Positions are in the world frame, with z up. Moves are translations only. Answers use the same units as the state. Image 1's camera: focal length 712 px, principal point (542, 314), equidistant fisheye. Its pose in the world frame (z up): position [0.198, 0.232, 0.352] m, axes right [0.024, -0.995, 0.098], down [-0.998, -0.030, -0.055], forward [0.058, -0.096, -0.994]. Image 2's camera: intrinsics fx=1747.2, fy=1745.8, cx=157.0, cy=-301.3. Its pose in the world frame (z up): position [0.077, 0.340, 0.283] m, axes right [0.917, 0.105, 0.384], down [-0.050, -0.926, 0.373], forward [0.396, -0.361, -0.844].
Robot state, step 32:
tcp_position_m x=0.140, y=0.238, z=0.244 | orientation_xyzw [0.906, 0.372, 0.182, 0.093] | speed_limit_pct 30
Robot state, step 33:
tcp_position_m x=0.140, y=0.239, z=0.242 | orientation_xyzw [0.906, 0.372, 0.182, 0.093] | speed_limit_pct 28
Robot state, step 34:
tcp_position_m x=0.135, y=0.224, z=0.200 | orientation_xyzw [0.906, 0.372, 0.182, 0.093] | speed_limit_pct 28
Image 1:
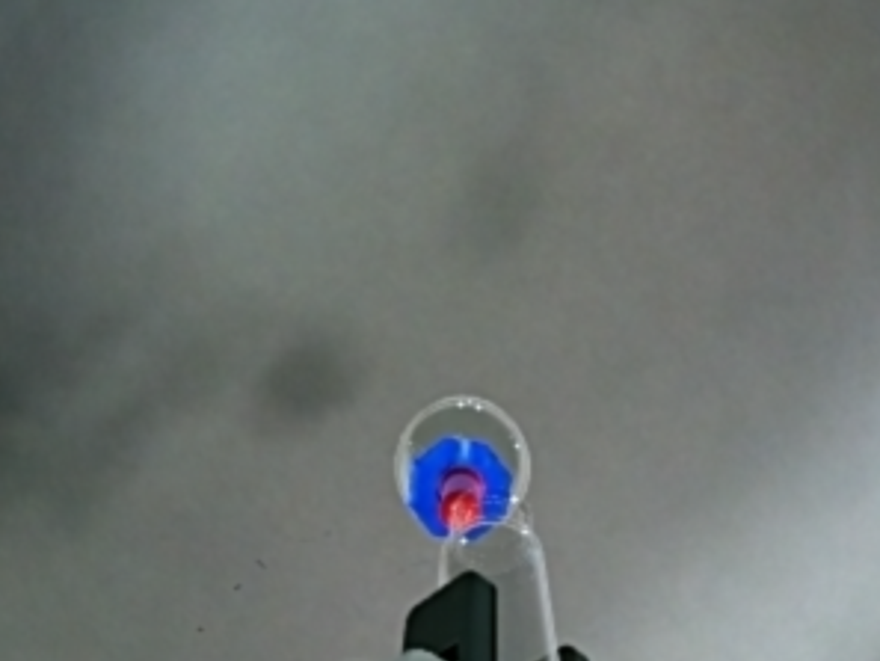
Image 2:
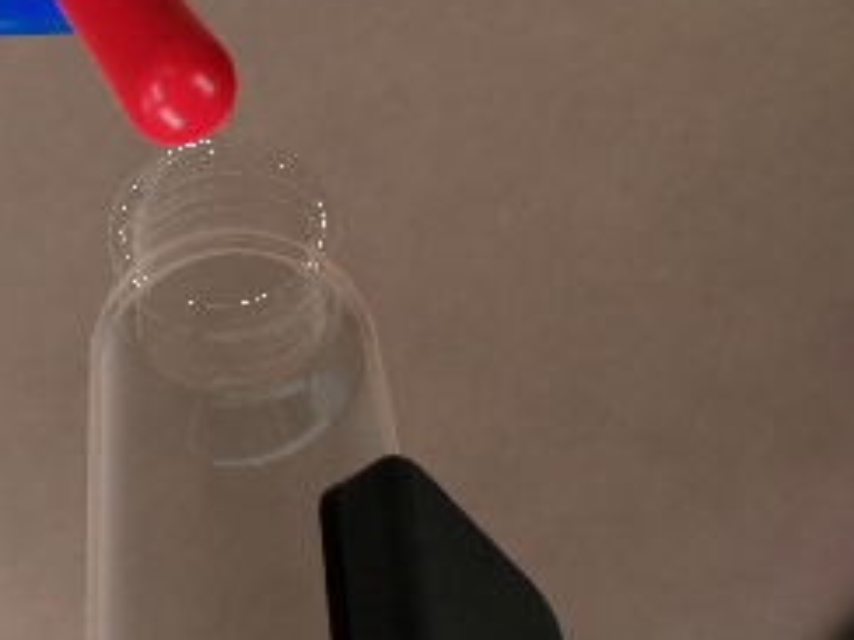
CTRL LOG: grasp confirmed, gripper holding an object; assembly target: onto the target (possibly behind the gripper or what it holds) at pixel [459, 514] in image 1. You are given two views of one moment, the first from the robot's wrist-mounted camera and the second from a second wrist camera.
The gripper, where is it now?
x=0.135, y=0.224, z=0.200
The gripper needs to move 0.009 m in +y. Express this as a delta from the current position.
x=0.000, y=0.009, z=0.000
